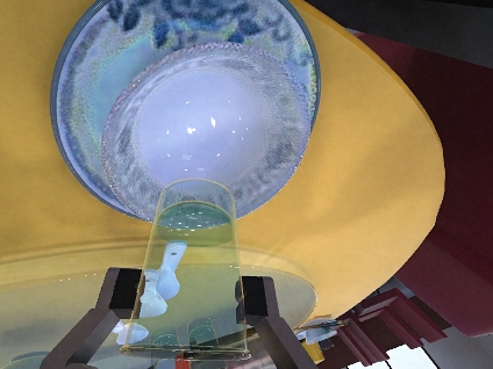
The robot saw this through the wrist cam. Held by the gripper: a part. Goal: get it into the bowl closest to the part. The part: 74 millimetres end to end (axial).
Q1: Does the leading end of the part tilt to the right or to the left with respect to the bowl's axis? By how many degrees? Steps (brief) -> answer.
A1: Leading end at x=197, y=197
50 mm back along its center line: x=191, y=291
If it were straight, that would be at x=224, y=280
The difference has a component of 38.2 px to the left
At about 2.29 px/mm, that's 38.2 / 2.29 = 16.7 mm
Its back end leans asin(16.7 / 50) = 20° that way, so its leading end points to the right
=> right, 20 degrees
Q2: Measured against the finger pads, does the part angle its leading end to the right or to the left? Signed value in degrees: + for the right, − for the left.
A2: 0
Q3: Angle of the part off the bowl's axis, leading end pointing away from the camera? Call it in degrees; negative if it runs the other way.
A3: -9
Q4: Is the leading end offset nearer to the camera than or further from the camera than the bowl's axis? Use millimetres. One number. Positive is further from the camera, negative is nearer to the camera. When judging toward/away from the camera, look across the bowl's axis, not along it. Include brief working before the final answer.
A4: Leading end at x=197, y=197, bowl at x=215, y=164
Gap along the axis ≈ 7.1 mm
Pushed straight in, it lands at x=194, y=189
Its miss has a component of 15.6 px further from the camera
Scale that way ≈ 1.29 px/mm
Offset = 15.6 / 1.29 = 12.1 mm
=> +12.1
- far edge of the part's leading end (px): x=207, y=213
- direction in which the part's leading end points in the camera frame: [0.03, -0.85, 0.53]
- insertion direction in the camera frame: [-0.26, -0.69, 0.68]
